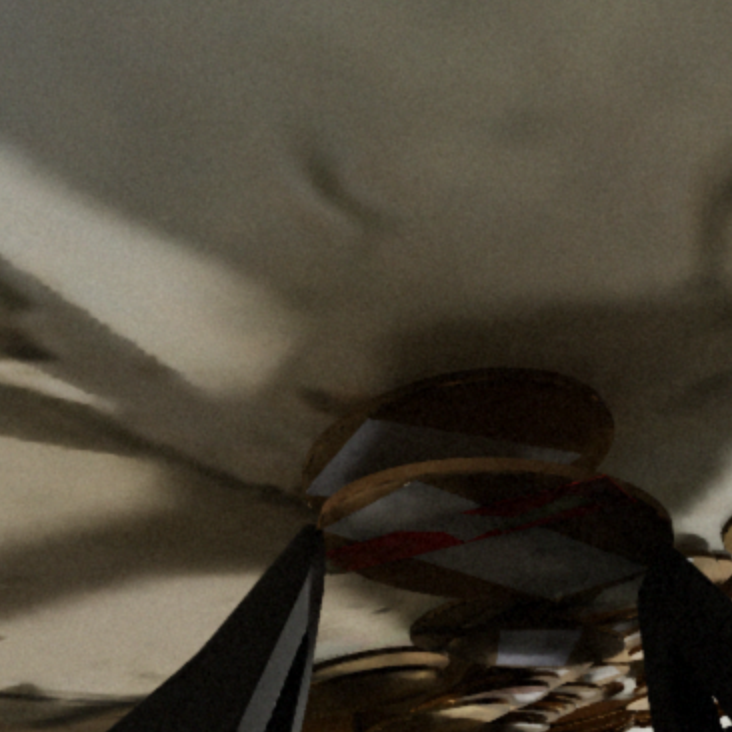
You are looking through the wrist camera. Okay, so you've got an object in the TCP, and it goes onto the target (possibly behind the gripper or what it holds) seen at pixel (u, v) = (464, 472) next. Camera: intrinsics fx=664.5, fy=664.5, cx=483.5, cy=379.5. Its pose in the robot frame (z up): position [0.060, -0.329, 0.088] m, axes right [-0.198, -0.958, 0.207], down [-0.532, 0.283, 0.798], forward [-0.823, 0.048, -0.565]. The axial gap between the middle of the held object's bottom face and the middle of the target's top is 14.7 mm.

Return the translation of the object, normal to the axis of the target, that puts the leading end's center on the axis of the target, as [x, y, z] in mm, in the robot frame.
[-3.6, 3.0, 0.0]

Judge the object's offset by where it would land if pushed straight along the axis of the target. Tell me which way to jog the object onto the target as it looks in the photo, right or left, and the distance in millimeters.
Left, 2.6 millimeters

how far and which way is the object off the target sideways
2.6 mm right

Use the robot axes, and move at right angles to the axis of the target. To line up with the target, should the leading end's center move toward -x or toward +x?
-x

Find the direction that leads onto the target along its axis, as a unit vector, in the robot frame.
[0.00, 0.00, -1.00]

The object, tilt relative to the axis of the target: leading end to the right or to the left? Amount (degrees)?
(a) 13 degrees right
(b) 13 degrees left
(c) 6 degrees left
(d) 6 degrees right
a

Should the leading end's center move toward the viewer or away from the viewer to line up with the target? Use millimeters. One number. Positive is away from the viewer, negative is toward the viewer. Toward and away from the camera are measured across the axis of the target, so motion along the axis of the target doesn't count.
3.9

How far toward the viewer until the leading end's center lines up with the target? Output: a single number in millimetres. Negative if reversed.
-3.9

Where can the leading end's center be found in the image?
[494, 538]

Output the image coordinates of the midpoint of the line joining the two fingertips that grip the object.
[489, 562]

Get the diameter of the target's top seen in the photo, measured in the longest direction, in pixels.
317

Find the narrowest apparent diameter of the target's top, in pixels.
149

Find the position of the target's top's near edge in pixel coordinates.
[442, 385]

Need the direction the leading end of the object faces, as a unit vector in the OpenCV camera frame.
[0.03, -0.82, 0.56]

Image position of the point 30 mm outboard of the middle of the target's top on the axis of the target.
[501, 644]

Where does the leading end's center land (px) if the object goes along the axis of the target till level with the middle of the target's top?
[476, 459]
